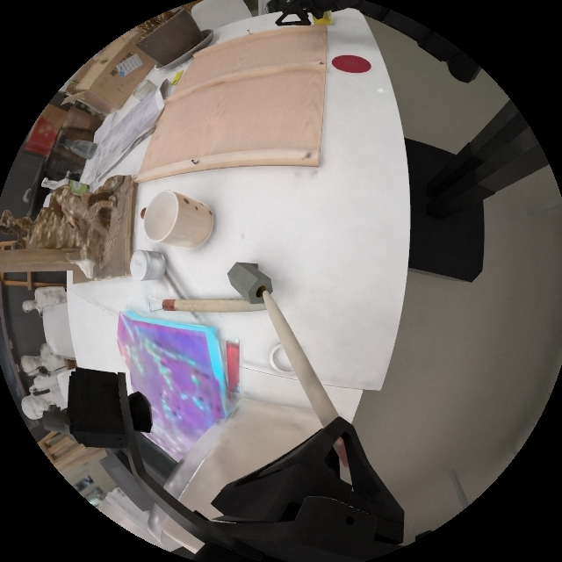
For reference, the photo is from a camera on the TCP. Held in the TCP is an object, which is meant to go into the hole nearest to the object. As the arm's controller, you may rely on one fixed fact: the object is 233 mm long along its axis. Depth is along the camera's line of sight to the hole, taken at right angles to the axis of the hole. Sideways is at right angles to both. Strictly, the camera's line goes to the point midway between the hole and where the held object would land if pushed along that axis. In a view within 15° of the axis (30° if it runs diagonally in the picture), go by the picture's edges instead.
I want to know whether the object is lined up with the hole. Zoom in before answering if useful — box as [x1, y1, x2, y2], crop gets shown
[220, 250, 320, 350]
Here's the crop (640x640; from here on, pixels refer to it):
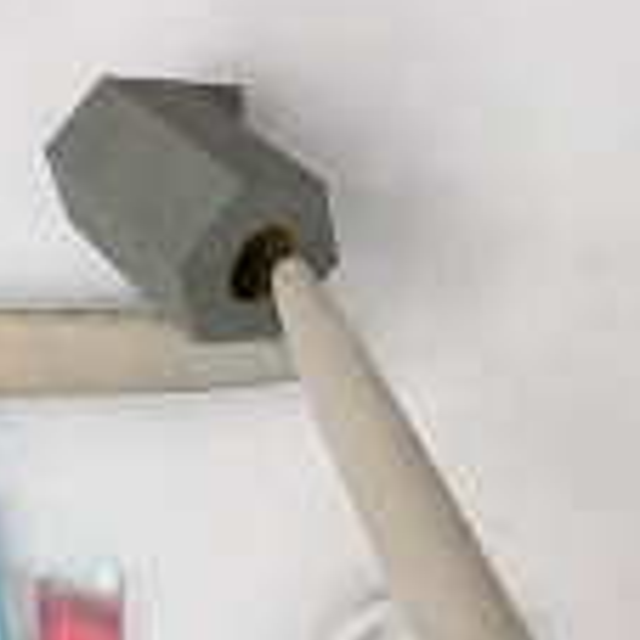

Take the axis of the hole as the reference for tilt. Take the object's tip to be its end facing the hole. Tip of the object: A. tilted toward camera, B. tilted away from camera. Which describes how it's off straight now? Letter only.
B

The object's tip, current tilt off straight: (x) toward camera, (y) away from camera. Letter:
y

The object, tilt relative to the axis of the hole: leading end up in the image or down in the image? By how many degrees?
up, 15°

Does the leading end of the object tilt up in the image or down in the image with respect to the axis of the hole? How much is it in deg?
up, 15°

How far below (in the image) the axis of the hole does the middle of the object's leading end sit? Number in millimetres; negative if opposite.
-2

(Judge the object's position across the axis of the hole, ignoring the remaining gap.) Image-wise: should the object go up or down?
Down

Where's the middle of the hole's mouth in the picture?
(261, 265)

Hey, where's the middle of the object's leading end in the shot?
(286, 269)

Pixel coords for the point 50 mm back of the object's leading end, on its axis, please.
(377, 451)

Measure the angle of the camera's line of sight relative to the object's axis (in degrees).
39°

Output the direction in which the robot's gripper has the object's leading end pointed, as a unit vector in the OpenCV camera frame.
[-0.34, -0.52, 0.78]

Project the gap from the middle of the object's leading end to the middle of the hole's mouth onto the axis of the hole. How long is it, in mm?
7 mm

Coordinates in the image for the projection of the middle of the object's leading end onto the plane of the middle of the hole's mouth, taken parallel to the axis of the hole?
(266, 253)

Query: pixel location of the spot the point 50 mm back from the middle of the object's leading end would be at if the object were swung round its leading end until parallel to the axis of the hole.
(466, 412)
